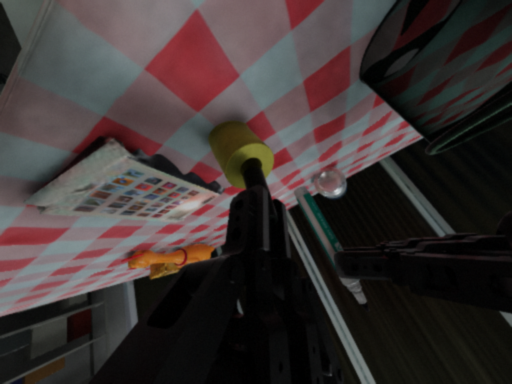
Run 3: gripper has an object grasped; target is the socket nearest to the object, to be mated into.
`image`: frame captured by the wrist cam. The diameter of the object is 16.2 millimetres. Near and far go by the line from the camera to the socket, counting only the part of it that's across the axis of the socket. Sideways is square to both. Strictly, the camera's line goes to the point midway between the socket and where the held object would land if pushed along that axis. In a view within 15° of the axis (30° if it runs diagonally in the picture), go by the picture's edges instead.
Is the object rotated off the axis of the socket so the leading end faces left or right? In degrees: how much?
right, 13°
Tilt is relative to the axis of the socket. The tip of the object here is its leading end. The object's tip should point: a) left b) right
a
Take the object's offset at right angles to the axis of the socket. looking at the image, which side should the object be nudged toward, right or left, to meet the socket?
right
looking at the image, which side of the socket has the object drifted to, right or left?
left
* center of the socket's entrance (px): (251, 168)
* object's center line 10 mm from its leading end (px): (255, 183)
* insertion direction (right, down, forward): [-0.43, -0.63, 0.65]
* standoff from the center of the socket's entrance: 7.1 mm
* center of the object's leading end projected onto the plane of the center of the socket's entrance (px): (249, 169)
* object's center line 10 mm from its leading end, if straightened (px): (258, 182)
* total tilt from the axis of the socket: 14°
